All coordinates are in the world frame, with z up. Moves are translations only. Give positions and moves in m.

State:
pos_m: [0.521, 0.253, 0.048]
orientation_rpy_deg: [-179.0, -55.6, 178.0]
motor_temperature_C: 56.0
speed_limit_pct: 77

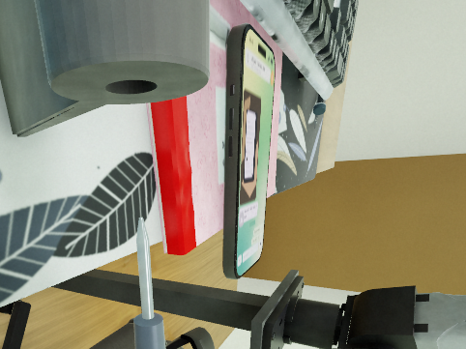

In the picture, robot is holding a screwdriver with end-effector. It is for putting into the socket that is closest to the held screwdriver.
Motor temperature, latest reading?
56.0 C
